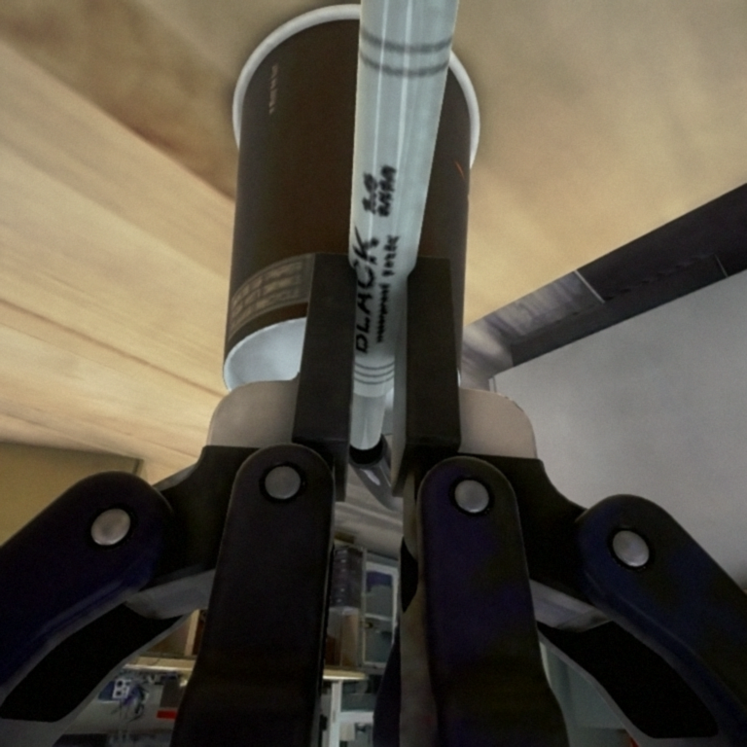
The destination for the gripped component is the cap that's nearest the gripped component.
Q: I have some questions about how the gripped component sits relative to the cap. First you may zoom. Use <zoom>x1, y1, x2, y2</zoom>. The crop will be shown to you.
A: <zoom>270, 320, 420, 470</zoom>
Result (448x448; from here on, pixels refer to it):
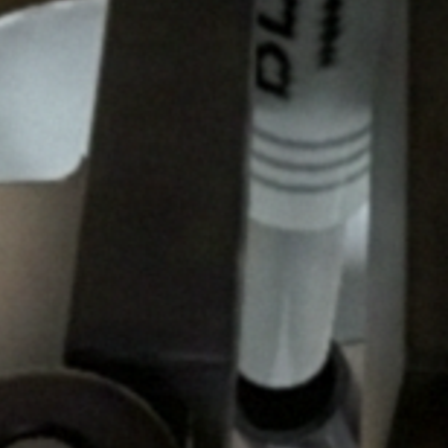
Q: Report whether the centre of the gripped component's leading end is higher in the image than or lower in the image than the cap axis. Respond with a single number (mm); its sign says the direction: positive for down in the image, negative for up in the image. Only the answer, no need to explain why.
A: 1.7
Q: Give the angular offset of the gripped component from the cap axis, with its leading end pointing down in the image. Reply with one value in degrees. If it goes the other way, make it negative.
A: 3
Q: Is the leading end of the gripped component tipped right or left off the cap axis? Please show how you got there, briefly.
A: Leading end at [278, 342]
30 mm back along its center line: [300, 136]
If it were straight, that would be at [166, 160]
The difference has a component of 127.6 px right
At about 13.32 px/mm, that's 127.6 / 13.32 = 9.6 mm
Its tail end leans asin(9.6 / 30) = 19° that way, so its leading end points left
Answer: Left
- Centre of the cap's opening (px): [283, 381]
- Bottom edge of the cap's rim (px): [283, 432]
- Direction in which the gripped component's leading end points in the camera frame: [-0.07, 0.59, 0.80]
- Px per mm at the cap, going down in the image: 9.6
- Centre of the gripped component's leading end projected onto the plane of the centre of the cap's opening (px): [310, 394]
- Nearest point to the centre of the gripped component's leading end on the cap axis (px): [250, 328]
